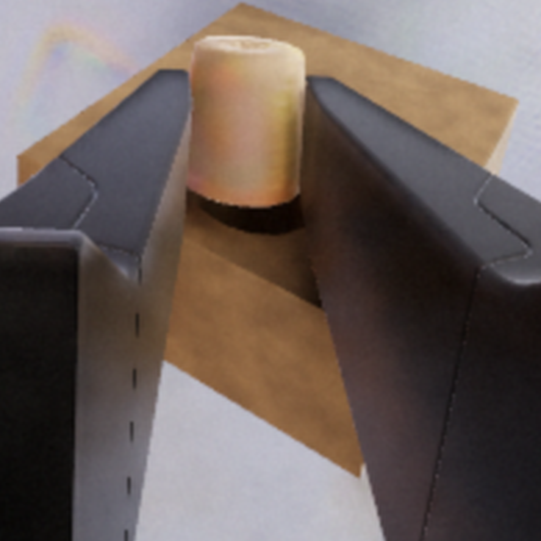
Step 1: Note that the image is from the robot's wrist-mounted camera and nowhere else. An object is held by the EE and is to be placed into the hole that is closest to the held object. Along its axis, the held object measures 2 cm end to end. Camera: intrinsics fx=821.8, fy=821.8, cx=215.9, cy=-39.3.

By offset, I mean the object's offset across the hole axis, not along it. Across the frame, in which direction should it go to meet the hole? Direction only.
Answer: right
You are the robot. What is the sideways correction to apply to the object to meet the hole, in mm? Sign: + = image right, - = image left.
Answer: +1.8 mm
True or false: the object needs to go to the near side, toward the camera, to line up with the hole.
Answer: False
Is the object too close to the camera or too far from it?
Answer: Too close
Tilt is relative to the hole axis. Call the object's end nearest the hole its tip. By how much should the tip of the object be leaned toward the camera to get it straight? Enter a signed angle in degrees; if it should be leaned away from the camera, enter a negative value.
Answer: -14°
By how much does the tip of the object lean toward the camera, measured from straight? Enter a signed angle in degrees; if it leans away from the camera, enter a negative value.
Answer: 14°
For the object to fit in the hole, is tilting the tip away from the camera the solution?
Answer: Yes
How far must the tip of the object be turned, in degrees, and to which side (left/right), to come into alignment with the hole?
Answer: 3 degrees, left
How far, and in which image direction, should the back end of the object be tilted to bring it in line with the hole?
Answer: 3° to the right
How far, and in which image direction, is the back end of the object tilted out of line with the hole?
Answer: 3° to the left
